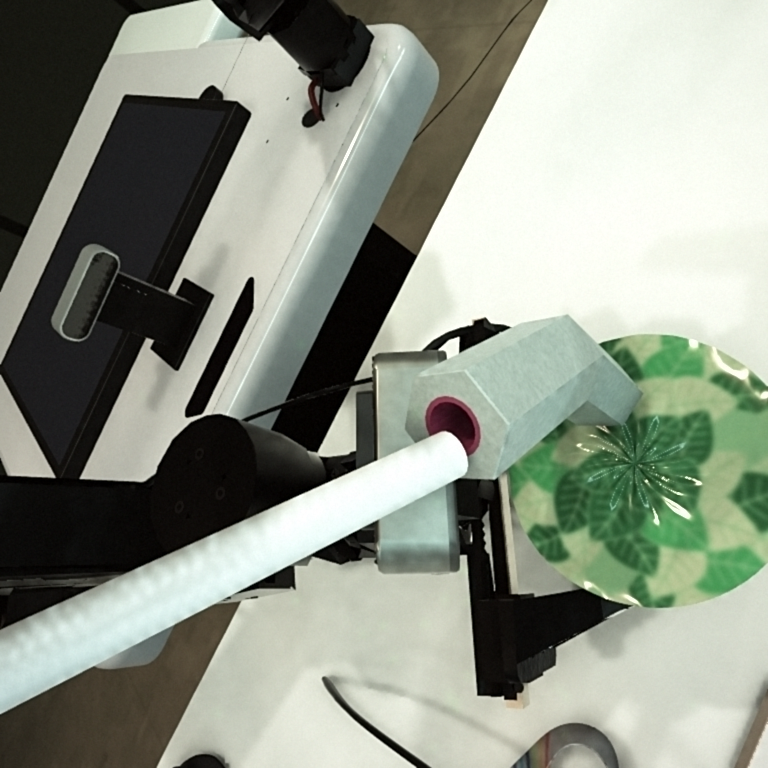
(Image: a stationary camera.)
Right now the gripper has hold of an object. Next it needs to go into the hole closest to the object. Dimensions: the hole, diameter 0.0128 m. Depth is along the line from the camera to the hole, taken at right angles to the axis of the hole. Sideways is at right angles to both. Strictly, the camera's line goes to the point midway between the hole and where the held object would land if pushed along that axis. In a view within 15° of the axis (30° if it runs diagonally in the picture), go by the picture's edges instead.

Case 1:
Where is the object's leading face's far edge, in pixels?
[440, 461]
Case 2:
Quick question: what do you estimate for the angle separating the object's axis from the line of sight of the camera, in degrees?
56 degrees
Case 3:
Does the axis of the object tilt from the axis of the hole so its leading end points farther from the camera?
no
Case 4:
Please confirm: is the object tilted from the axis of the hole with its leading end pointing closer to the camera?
yes
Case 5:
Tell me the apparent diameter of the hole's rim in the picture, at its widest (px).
54 px
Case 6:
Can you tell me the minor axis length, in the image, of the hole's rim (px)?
40 px
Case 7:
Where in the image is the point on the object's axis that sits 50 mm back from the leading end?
[251, 550]
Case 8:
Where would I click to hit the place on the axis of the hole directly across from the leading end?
[442, 433]
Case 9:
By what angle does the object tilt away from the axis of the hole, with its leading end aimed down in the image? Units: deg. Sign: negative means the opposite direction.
8
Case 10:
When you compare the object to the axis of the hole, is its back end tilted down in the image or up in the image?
up
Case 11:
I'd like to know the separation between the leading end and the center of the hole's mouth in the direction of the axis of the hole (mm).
3.9 mm
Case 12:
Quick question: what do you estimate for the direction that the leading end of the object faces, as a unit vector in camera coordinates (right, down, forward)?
[0.81, -0.30, 0.50]
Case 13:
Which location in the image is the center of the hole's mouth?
[451, 427]
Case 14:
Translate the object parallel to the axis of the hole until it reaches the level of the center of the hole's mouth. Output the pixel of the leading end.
[460, 447]
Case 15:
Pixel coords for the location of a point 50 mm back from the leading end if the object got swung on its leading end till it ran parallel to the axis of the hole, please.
[287, 571]
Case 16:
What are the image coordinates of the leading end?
[450, 454]
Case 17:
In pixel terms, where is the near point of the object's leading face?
[462, 445]
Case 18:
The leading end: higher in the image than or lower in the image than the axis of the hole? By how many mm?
lower, 5.1 mm
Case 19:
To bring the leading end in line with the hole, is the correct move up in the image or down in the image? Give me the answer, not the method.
up
